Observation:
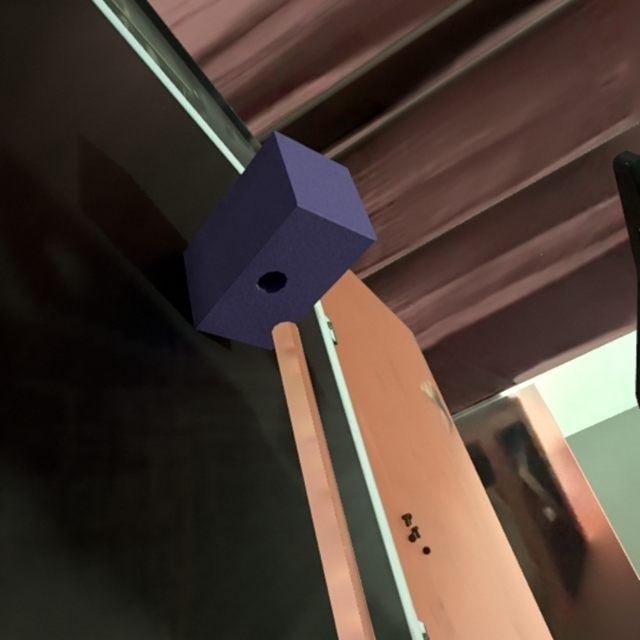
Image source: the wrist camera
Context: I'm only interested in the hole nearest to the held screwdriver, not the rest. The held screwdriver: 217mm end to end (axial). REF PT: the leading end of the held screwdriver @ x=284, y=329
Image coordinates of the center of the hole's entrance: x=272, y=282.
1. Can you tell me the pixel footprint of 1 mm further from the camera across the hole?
2.7

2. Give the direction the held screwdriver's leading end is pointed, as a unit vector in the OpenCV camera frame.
[-0.23, -0.73, 0.64]

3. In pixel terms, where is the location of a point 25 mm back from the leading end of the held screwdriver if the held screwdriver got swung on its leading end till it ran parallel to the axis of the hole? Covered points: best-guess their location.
x=308, y=420

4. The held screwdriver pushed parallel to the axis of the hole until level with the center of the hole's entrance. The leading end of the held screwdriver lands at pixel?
x=269, y=271

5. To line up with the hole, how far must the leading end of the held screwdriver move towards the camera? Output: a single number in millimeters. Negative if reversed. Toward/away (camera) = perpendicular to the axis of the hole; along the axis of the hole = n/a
-4.1

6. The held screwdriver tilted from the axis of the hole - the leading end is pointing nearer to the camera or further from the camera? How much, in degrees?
further, 2°
